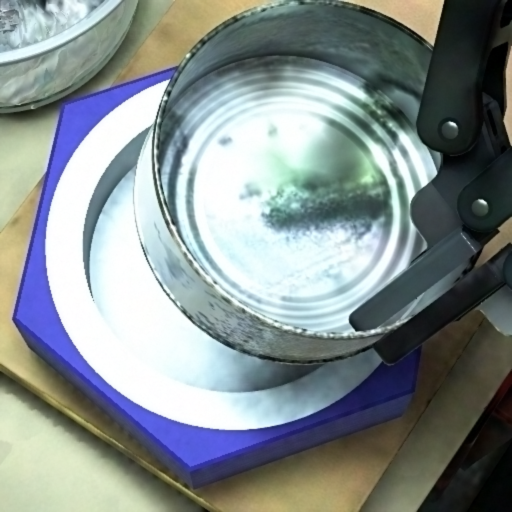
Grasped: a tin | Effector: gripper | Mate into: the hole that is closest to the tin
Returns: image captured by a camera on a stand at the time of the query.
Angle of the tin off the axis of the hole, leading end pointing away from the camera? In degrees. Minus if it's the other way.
0.5

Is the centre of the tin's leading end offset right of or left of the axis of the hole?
right

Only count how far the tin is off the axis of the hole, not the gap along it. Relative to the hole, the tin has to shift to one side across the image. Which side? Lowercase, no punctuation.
left

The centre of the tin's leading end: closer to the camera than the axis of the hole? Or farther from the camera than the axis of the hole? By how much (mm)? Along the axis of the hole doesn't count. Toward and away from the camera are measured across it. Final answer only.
0.5 mm closer

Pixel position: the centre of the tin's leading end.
(292, 206)

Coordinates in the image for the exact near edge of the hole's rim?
(227, 393)

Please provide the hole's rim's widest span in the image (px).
303

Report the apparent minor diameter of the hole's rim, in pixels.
289

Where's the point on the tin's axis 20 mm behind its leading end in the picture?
(312, 183)

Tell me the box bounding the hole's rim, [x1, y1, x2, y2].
[82, 101, 384, 392]

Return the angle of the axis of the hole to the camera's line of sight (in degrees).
16.6

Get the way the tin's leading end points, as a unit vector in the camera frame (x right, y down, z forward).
[-0.22, 0.26, 0.94]

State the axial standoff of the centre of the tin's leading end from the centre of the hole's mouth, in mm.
37.1

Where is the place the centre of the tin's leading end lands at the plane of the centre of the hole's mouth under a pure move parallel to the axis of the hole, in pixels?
(288, 247)

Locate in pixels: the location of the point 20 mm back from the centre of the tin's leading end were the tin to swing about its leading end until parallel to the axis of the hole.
(295, 181)
